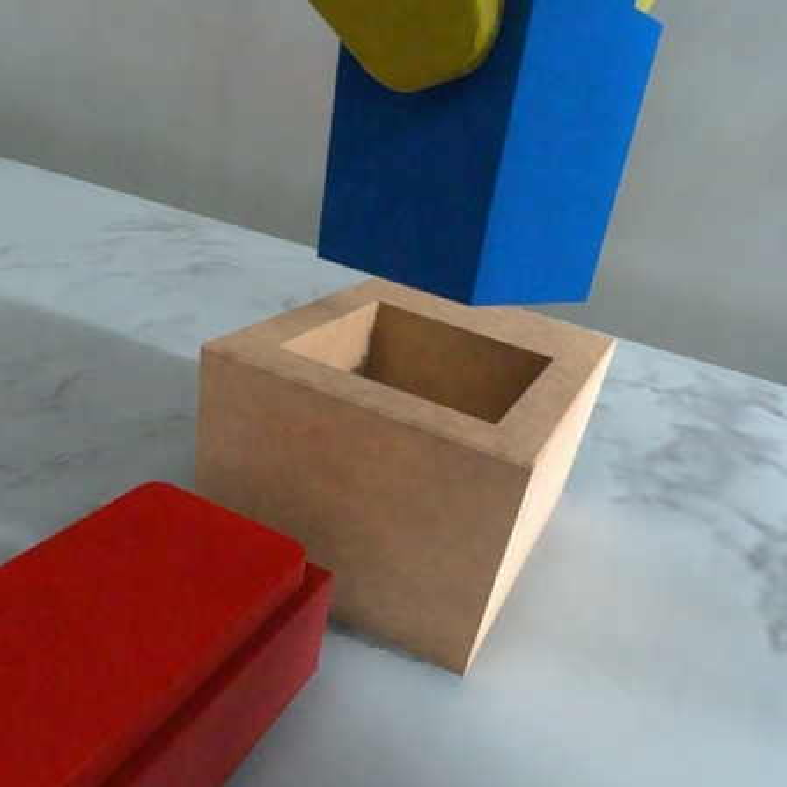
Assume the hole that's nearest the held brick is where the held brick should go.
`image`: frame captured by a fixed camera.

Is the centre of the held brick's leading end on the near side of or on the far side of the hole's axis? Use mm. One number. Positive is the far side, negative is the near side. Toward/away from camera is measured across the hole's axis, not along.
0.4

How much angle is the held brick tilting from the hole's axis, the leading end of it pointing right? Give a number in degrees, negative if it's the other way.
2

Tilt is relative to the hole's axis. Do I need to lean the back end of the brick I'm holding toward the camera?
Yes.

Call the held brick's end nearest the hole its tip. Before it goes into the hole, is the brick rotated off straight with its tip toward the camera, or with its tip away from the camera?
It's rotated with its tip toward the camera.

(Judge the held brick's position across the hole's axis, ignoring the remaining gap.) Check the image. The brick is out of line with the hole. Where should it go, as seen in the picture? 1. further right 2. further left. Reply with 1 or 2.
2

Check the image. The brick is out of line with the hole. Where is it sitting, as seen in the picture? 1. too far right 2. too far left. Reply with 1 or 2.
1

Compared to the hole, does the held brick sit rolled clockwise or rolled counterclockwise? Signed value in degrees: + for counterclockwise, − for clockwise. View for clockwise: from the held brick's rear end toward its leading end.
-20
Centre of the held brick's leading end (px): (453, 280)
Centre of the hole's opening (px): (427, 352)
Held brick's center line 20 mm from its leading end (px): (480, 141)
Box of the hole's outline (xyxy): [276, 300, 554, 425]
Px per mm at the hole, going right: 5.9
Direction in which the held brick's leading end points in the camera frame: [-0.16, 0.88, 0.44]
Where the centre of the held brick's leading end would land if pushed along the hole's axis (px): (436, 354)
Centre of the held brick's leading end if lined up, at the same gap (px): (443, 278)
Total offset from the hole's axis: 1.7 mm
